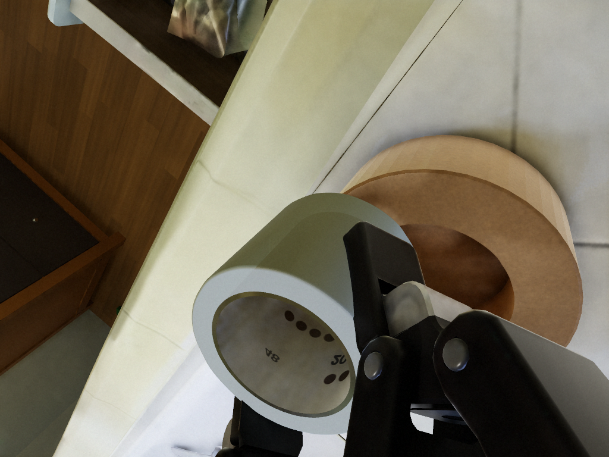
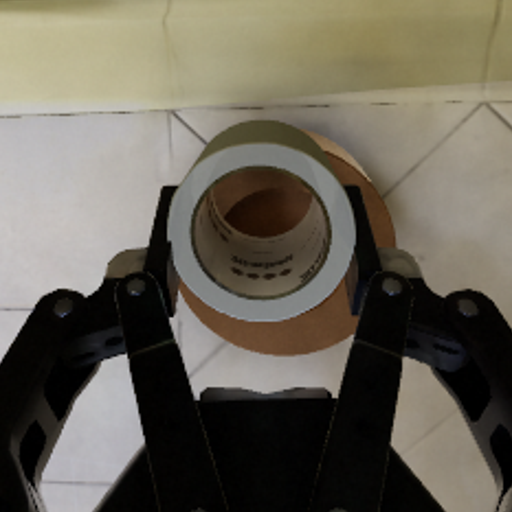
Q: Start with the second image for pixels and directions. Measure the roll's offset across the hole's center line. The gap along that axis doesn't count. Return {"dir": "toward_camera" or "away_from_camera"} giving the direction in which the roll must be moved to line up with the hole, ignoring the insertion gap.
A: {"dir": "away_from_camera"}
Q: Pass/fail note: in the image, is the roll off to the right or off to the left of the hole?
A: Off to the left
